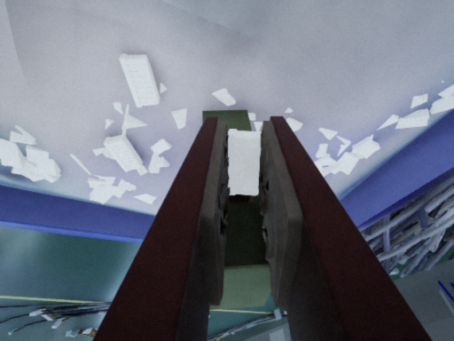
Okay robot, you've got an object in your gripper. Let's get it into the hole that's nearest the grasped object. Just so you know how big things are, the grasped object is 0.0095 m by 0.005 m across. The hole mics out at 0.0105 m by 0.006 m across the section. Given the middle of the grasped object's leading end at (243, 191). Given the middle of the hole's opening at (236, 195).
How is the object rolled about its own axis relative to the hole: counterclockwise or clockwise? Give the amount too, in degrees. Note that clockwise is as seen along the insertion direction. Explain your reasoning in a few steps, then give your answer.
Across its leading end, its midline runs from (229, 190) to (258, 193)
Matched to the hole, that would run from (229, 192) to (258, 191)
So it's rolled about 13° clockwise
Final answer: Clockwise, 13 degrees
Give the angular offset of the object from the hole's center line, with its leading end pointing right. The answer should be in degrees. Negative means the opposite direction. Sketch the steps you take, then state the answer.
Leading end at (243, 191)
20 mm back along its center line: (244, 133)
If it were straight, that would be at (249, 144)
The difference has a component of 5.1 px left
At about 3.71 px/mm, that's 5.1 / 3.71 = 1.4 mm
Its rear end leans asin(1.4 / 20) = 4° that way, so its leading end points right
Final answer: +4
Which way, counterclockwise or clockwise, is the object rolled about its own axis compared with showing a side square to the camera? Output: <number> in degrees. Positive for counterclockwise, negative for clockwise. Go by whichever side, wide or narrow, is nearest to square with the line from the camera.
-5
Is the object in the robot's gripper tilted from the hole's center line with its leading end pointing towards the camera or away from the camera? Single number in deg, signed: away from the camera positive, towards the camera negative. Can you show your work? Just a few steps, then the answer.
If it were straight, the object would be seen about 39° from end-on
It's seen about 53° from end-on
Its rear end leans 53 - 39 = 14° away from the camera, so its leading end points towards the camera
Final answer: -14
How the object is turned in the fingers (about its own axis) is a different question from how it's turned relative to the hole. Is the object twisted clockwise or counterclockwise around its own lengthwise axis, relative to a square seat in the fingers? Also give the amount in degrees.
Clockwise, 7 degrees
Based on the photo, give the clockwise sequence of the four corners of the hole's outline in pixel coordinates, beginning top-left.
(219, 189), (251, 187), (253, 202), (220, 203)
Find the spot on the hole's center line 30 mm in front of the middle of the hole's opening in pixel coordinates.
(242, 116)
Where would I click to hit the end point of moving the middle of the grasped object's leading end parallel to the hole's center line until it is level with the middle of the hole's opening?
(243, 194)
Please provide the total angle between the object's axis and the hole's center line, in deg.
15 degrees
